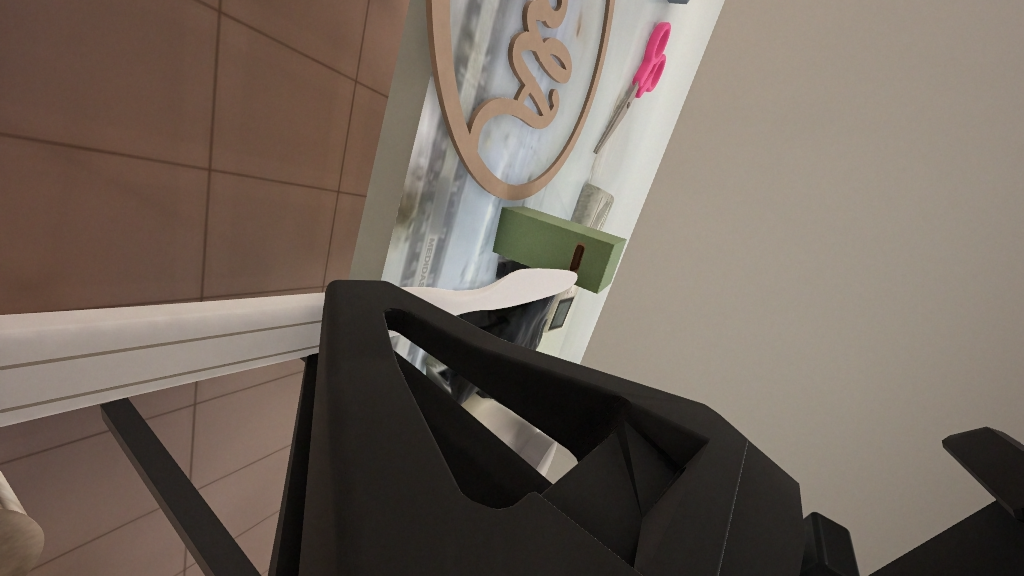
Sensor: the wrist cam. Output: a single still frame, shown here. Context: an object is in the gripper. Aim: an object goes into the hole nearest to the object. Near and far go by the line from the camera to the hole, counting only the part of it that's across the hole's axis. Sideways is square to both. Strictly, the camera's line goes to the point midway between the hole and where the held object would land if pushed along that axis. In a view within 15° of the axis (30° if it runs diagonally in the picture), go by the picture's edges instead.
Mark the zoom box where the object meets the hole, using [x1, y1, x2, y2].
[500, 210, 610, 320]
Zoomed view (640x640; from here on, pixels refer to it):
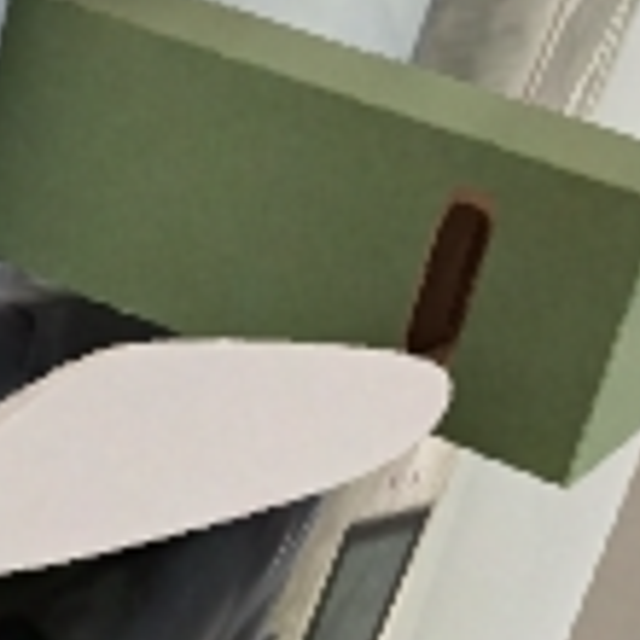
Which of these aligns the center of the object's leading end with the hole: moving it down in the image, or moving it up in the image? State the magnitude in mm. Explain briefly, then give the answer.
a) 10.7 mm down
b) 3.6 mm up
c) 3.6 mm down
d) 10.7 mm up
Leading end at (436,413), hole at (446,287)
Gap along the axis ≈ 15.1 mm
Pushed straight in, it lands at (487,383)
Its miss has a component of 105.0 px down in the image
Scale that way ≈ 9.78 px/mm
Offset = 105.0 / 9.78 = 10.7 mm
Answer: d
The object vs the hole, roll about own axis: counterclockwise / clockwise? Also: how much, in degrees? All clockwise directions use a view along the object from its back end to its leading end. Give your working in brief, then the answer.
Across its leading end, its midline runs from (419,440) to (454,385)
Matched to the hole, that would run from (425,443) to (448,382)
So it's rolled about 13° clockwise
Answer: Clockwise, 13°
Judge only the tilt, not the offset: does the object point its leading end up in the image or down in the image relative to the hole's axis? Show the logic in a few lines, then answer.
Leading end at (436,413)
50 mm back along its center line: (173,448)
If it were straight, that would be at (206,545)
The difference has a component of 102.2 px up in the image
At about 13.42 px/mm, that's 102.2 / 13.42 = 7.6 mm
Its back end leans asin(7.6 / 50) = 9° that way, so its leading end points down in the image
Answer: Down
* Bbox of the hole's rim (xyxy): [405, 200, 488, 371]
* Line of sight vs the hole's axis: 21°
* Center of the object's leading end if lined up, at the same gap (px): (392,309)
